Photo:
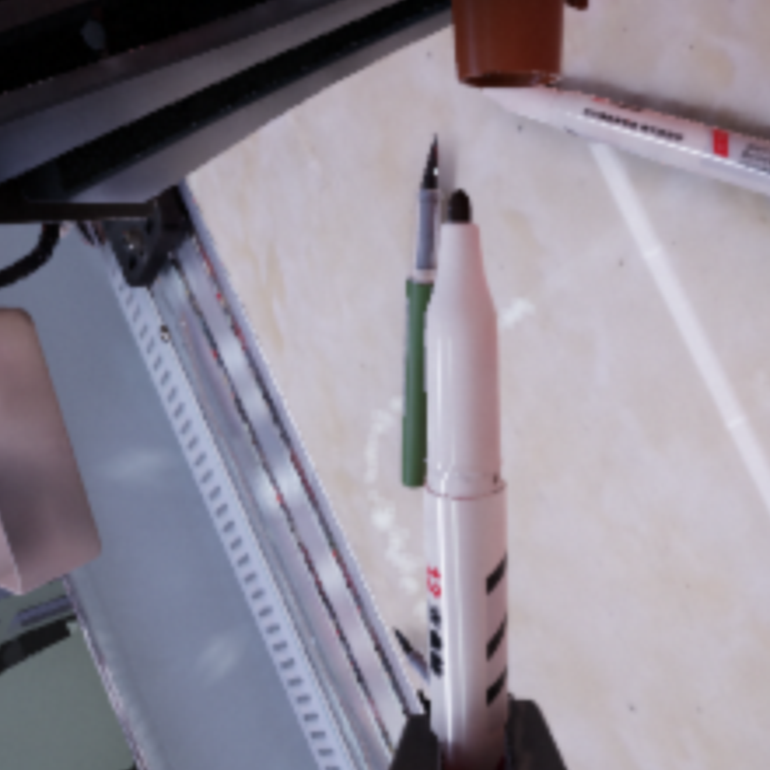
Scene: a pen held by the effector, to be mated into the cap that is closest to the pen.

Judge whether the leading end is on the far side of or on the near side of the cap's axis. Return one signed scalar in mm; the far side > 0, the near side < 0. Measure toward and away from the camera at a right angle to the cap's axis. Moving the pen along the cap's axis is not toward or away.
-1.8

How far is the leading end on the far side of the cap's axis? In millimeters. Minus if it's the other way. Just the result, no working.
-1.8

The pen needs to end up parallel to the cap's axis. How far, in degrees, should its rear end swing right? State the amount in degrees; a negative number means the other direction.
1

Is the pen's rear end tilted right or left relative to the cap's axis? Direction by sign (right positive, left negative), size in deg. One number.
-1

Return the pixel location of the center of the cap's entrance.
(509, 80)

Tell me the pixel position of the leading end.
(459, 189)

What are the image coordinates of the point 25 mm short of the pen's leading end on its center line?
(463, 419)

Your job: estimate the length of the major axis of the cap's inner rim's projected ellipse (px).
91 px

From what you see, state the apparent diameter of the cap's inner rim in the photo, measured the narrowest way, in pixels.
15 px

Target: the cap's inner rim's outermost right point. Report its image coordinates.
(554, 79)

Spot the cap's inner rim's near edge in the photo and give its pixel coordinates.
(510, 72)

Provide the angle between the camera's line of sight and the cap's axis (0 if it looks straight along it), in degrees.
82°

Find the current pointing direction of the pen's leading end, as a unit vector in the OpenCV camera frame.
[-0.01, -0.95, -0.30]

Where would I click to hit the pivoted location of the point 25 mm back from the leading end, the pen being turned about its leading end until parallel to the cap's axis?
(467, 418)

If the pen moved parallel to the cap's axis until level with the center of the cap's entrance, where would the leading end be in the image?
(455, 79)

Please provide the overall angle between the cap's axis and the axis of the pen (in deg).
2°
